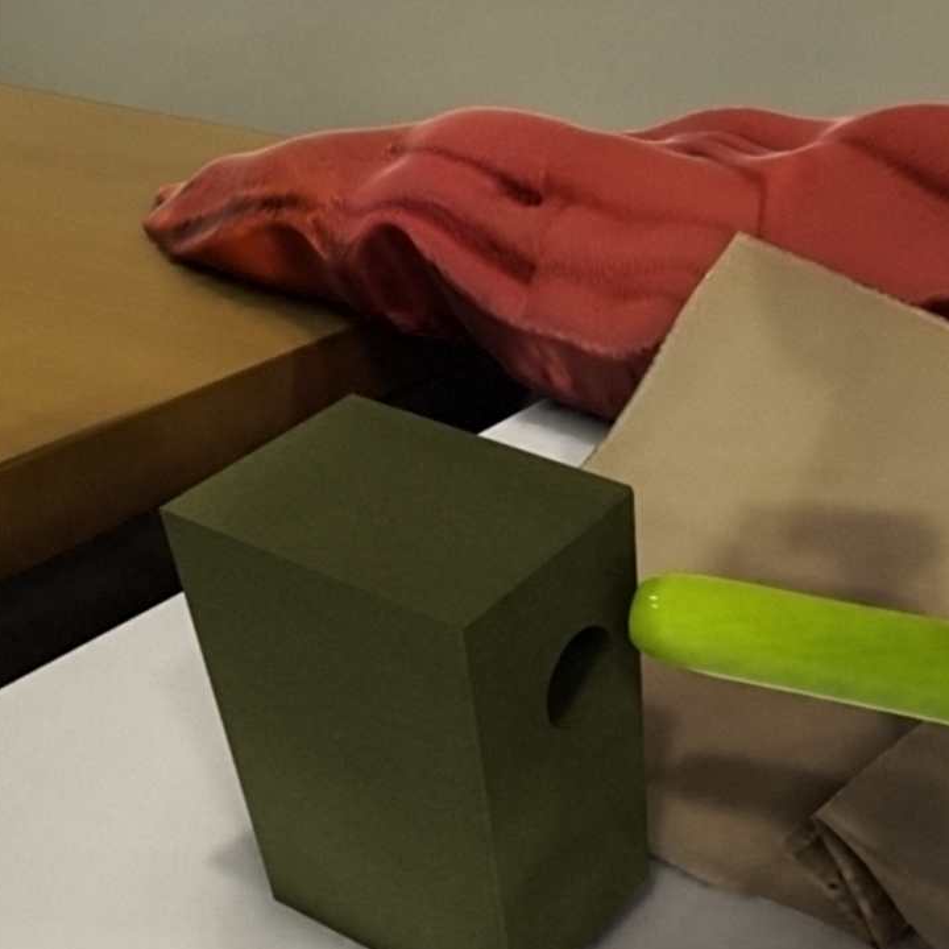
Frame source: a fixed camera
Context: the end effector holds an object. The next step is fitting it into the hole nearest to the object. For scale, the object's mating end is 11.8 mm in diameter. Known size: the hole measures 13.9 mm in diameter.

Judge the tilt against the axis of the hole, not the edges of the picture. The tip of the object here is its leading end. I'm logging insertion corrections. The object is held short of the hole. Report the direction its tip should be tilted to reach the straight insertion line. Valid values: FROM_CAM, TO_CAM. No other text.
FROM_CAM
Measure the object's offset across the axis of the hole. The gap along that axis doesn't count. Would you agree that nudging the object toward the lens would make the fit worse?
No
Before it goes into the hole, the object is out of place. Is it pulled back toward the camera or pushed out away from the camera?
Pushed out
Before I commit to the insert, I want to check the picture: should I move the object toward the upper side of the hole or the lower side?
Move it toward the lower side in the picture.
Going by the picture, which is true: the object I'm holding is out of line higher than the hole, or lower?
higher
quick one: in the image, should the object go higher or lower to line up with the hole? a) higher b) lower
b
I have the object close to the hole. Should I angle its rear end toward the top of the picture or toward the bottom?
Bottom
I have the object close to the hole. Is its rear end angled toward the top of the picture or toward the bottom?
Top
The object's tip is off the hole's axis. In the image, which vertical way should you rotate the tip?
Up
